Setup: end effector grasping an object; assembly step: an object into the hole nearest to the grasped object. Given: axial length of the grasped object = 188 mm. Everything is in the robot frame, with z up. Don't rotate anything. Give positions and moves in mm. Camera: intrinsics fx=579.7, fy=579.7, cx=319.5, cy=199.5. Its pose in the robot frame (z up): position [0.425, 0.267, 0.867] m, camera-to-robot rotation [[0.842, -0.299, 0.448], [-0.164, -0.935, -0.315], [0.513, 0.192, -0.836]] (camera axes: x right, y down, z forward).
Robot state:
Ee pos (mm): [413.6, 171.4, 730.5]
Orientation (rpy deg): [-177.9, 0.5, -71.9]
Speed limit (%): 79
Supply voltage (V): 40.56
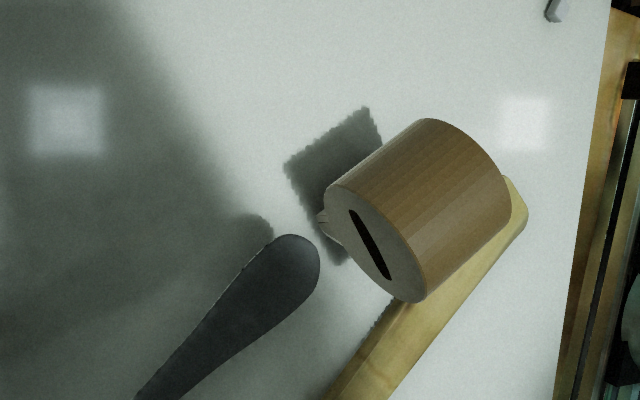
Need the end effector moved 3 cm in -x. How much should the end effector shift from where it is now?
[-30.0, 0.0, 0.0]

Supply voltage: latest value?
40.56 V

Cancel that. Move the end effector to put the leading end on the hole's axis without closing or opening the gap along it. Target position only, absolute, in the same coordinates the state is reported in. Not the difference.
[416.0, 164.1, 737.8]
